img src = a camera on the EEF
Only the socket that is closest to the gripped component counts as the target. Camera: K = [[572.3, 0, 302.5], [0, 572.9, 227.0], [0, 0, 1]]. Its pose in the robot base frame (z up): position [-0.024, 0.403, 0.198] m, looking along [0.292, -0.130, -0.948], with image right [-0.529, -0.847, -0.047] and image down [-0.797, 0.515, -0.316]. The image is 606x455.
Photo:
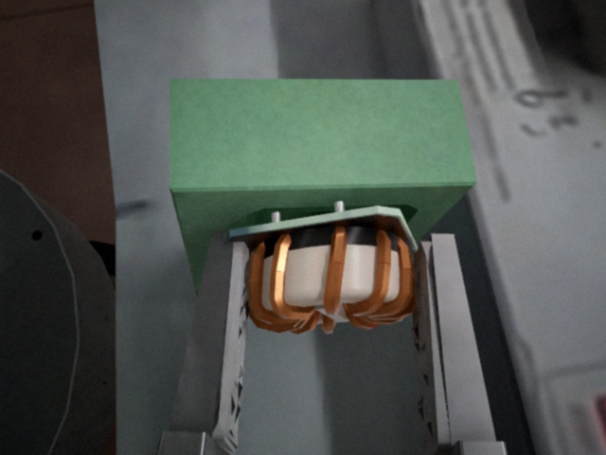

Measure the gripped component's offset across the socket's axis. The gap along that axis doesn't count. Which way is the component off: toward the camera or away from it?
Toward the camera, 12 mm.
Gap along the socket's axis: 2 mm

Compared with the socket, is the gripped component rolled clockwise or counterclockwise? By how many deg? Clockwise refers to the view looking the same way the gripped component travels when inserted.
Counterclockwise, 25°

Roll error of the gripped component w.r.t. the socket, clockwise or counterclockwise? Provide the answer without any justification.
Counterclockwise
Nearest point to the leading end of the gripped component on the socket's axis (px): (324, 243)
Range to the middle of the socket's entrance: 13.6 cm

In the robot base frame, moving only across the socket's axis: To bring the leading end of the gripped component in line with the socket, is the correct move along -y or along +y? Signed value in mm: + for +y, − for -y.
0

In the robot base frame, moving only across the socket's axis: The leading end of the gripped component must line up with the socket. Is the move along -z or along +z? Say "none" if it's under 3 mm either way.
-z
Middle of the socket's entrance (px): (323, 234)

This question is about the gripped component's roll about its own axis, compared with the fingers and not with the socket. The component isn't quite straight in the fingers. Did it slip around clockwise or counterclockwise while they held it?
It slipped around counterclockwise, 16 degrees.

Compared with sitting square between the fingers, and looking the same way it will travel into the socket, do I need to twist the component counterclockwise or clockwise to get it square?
clockwise
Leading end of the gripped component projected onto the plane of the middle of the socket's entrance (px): (324, 217)

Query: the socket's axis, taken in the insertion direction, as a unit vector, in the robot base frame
[0.88, -0.47, 0.00]
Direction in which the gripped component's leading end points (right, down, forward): [-0.06, -0.95, 0.32]
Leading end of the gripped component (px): (325, 226)

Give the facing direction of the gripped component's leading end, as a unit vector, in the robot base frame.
[0.88, -0.48, 0.00]
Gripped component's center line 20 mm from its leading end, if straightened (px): (333, 318)
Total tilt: 1°
